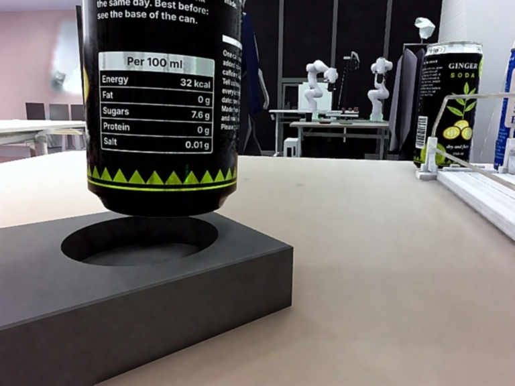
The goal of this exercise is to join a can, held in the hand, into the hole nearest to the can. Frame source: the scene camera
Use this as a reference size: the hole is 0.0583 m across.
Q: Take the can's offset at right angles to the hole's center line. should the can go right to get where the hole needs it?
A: no
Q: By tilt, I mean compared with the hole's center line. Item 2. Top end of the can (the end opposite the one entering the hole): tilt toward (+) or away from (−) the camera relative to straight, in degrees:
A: -2.0°
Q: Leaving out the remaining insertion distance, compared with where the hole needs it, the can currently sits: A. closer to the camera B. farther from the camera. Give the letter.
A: B
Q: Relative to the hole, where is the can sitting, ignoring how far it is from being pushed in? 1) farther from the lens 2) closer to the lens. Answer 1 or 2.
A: 1
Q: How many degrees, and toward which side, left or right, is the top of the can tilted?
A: 2.7 degrees, right
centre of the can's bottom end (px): (165, 204)
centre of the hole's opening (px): (143, 235)
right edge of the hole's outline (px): (217, 229)
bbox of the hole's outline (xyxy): [60, 214, 218, 266]
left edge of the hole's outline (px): (62, 242)
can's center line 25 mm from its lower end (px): (165, 142)
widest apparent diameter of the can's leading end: 121 px
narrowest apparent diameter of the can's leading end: 26 px
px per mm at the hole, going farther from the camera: 0.8
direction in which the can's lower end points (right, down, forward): [-0.04, 0.98, 0.18]
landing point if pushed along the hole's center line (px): (166, 229)
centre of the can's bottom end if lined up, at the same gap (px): (142, 209)
